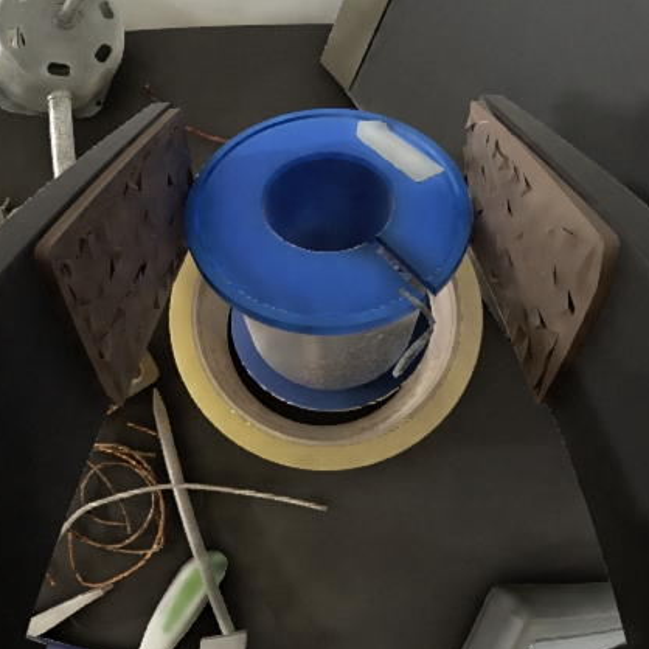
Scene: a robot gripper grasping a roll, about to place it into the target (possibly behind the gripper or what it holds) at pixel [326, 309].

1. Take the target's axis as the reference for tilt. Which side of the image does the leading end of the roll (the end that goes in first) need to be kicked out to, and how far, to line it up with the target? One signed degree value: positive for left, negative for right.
2°

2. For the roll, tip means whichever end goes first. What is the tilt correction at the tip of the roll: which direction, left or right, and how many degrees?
Left, 2°

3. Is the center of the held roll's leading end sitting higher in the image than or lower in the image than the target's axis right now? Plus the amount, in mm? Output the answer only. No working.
lower, 5.1 mm

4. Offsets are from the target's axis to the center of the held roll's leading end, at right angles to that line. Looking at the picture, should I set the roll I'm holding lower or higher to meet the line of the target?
higher

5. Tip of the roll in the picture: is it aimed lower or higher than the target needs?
lower

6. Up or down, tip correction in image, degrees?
Up 19°

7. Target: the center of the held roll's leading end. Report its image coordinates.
(331, 316)

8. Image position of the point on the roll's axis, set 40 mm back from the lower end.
(328, 211)

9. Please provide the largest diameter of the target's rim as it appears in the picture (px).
259 px

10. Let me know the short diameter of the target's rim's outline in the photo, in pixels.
251 px

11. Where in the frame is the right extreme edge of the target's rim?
(456, 304)

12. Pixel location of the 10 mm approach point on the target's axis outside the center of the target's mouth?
(327, 304)

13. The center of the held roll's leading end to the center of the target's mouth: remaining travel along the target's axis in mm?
Unclear from nearly end-on: probably 15 to 29 mm. A look from the side would help.

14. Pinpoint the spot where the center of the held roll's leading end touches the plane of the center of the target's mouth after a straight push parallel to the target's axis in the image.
(329, 326)
